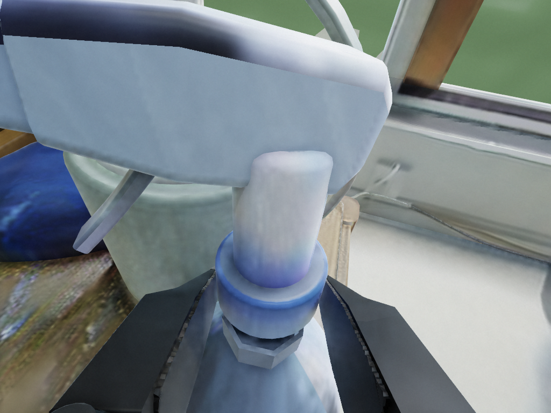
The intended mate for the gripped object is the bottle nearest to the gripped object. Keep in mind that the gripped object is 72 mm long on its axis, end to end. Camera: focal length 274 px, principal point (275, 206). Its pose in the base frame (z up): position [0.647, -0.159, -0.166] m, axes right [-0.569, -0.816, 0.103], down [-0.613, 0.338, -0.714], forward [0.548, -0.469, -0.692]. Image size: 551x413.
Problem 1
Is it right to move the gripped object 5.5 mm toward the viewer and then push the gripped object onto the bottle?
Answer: No. Tilt the gripped object's upper end 2° to the right and 5° toward the viewer, pivoting on its leading end. Then make that move, and guide it straight on.
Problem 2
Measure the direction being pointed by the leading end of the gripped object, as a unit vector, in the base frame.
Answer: [-0.09, 0.04, -1.00]
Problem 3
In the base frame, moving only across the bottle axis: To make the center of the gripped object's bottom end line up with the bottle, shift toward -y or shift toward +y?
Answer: +y
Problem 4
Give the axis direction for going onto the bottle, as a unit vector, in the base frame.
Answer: [0.00, 0.00, -1.00]
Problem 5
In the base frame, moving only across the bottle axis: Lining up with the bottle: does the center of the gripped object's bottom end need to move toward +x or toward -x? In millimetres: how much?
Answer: -x, 4.2 mm
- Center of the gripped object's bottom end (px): (268, 288)
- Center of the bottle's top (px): (265, 310)
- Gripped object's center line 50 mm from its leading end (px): (284, 145)
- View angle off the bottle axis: 25°
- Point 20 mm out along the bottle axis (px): (271, 276)
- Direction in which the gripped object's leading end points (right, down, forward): [-0.08, 0.78, 0.62]
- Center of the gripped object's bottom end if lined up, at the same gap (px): (266, 304)
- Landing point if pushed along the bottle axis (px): (267, 294)
